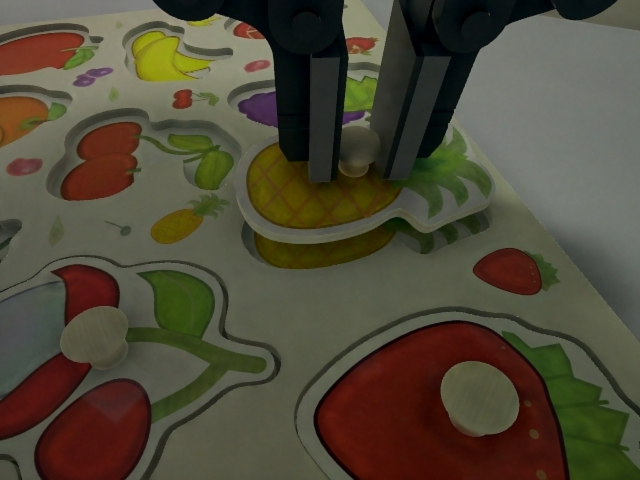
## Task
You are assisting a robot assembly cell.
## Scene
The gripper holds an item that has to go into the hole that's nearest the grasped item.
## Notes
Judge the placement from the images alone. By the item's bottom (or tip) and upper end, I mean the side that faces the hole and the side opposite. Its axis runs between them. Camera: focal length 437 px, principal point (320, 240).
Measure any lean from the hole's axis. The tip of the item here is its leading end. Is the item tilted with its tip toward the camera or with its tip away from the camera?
It's tilted 11° with its tip away from the camera.
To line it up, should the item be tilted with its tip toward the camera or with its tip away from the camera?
Tilt it 11° with its tip toward the camera.
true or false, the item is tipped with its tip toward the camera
false
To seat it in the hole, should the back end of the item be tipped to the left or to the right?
left
